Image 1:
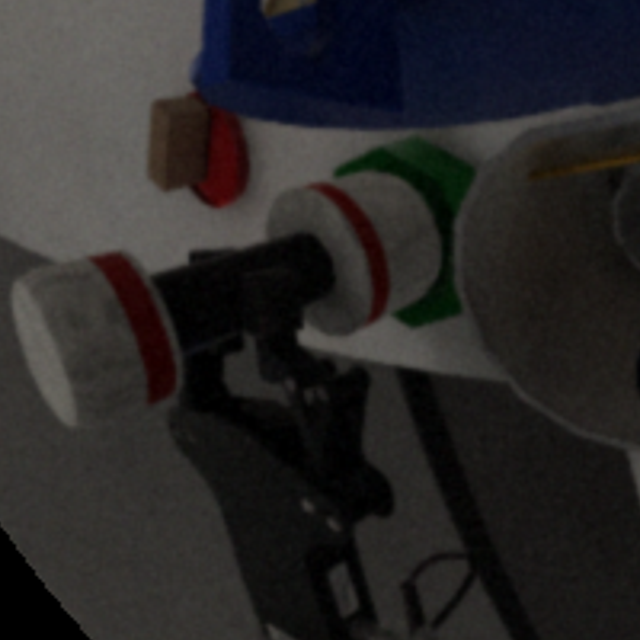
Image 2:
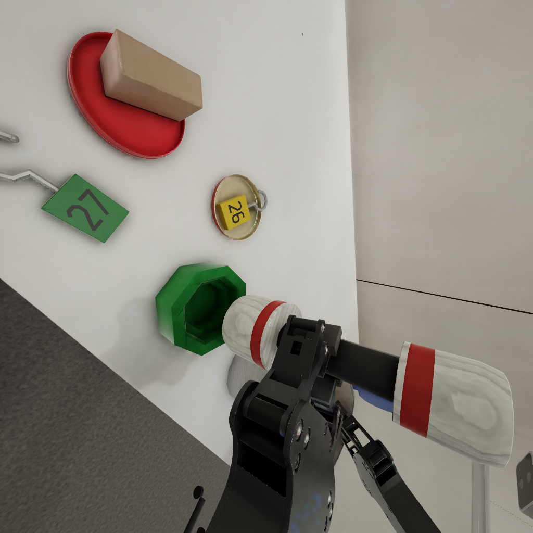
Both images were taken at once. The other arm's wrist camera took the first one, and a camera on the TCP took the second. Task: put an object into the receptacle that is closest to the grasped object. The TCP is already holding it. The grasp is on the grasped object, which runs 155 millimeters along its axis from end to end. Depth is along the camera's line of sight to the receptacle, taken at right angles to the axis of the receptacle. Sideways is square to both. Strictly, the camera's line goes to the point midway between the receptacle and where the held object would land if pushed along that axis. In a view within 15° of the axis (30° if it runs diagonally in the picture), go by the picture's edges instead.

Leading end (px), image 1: (393, 234)
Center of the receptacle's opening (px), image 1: (393, 240)
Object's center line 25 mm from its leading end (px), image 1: (352, 250)
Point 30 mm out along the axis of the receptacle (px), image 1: (351, 262)
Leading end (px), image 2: (243, 322)
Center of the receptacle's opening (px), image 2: (215, 310)
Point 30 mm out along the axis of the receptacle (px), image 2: (238, 321)
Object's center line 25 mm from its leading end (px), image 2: (264, 329)
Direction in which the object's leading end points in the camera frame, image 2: [-0.77, -0.09, 0.63]
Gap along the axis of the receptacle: 19.1 mm
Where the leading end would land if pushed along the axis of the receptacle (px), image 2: (229, 315)
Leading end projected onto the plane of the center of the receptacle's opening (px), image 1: (420, 221)

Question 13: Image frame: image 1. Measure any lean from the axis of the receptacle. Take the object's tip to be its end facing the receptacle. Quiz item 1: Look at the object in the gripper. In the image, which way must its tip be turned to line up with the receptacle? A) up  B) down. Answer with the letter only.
A

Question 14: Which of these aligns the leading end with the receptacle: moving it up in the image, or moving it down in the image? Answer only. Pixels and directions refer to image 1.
Down

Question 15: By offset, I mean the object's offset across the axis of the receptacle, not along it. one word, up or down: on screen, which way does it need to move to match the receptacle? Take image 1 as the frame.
down

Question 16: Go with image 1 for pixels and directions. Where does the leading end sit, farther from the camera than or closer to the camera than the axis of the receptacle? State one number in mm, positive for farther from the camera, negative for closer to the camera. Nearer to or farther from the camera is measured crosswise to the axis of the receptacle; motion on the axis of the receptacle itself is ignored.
-19.5

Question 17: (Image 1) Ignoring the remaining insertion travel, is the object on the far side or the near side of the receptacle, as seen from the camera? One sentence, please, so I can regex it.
It is on the near side.

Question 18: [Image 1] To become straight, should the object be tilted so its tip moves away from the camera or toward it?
It should be tilted so its tip moves away from the camera.

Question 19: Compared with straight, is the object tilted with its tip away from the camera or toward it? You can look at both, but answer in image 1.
It's tilted with its tip toward the camera.

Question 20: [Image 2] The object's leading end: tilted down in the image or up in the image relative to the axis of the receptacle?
Down

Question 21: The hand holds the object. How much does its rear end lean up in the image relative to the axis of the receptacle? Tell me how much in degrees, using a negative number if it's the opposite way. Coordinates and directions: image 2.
+4
